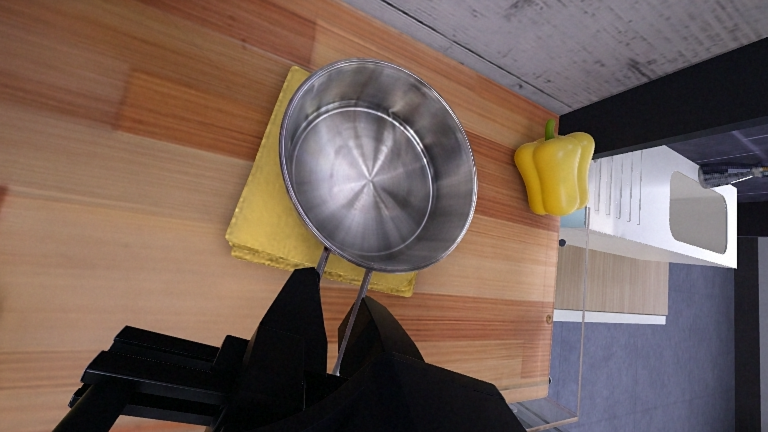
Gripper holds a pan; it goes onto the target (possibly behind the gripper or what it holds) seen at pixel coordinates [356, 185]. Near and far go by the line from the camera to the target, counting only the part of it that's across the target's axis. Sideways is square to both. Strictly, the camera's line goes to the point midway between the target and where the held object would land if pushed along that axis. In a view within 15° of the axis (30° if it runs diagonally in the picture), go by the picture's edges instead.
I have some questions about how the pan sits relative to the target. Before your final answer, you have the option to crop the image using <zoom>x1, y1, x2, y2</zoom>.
<zoom>120, 2, 550, 432</zoom>
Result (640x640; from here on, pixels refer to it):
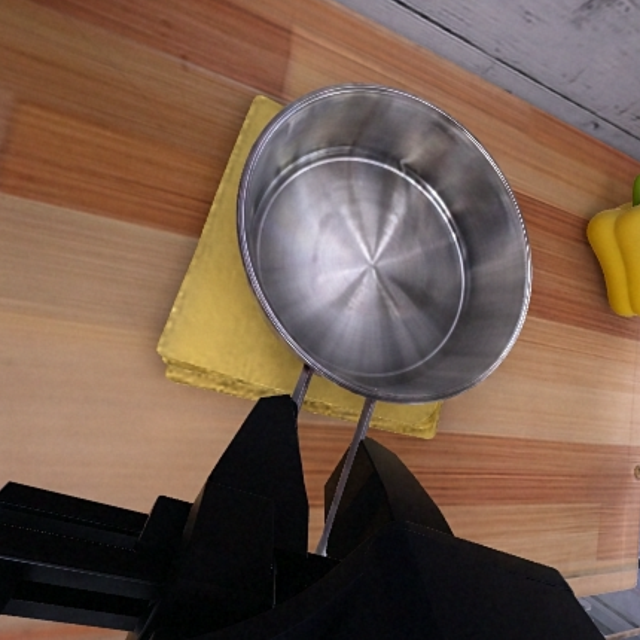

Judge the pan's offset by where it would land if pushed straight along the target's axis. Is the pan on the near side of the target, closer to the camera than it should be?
No

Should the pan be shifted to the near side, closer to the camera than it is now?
Yes

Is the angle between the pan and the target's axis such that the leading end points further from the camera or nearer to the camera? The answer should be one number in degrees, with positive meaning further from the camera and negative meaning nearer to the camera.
-6

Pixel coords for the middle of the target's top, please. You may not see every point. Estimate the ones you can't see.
[351, 272]

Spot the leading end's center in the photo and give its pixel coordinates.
[372, 264]

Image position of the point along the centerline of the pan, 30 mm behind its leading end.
[412, 237]

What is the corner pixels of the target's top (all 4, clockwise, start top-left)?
[256, 86], [489, 212], [433, 432], [148, 362]

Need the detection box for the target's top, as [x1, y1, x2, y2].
[148, 86, 489, 432]

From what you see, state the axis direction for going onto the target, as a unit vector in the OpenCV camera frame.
[-0.41, 0.04, 0.91]

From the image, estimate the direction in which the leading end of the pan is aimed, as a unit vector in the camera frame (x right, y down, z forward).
[-0.46, 0.16, 0.88]

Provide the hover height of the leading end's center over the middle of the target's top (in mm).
9 mm

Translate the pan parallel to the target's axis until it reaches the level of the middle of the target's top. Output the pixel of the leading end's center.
[364, 268]
